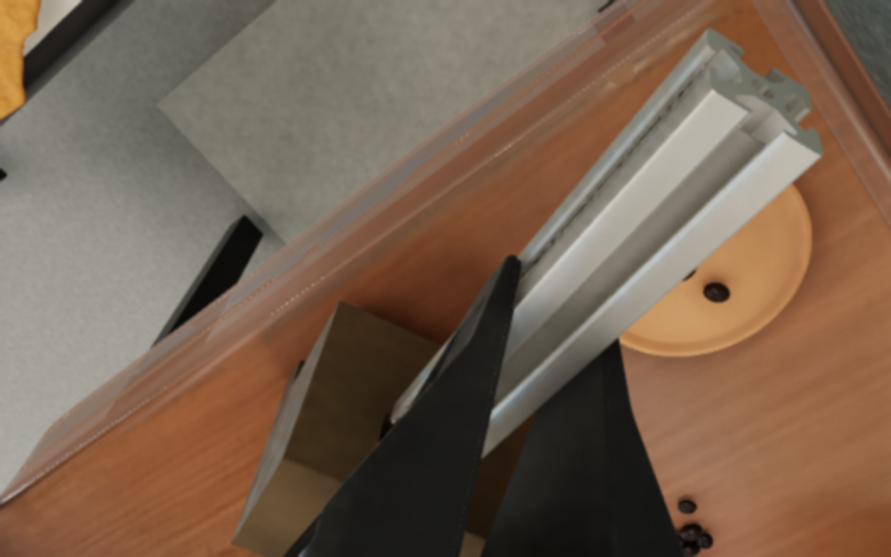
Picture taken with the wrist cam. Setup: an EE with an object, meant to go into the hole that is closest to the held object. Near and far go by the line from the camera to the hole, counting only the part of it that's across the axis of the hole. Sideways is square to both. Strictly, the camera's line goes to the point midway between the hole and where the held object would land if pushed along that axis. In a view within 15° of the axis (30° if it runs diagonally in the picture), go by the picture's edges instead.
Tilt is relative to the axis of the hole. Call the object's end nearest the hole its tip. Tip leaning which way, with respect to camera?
Away from the camera.
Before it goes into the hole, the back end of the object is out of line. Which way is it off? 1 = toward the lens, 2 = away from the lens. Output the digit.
1
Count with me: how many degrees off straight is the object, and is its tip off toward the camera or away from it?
6 degrees, away from the camera.
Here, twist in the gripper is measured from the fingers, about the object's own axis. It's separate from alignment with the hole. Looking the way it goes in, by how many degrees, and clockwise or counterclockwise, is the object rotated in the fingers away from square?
It's rotated 3° clockwise away from square.
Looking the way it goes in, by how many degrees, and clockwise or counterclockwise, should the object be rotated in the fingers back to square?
It should be rotated 3° counterclockwise back to square.
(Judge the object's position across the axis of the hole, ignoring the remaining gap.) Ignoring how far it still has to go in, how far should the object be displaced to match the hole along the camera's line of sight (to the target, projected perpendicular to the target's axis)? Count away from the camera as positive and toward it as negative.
+3.0 mm
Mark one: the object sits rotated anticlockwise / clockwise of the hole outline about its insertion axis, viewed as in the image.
clockwise
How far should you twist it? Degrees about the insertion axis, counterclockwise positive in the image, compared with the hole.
+2
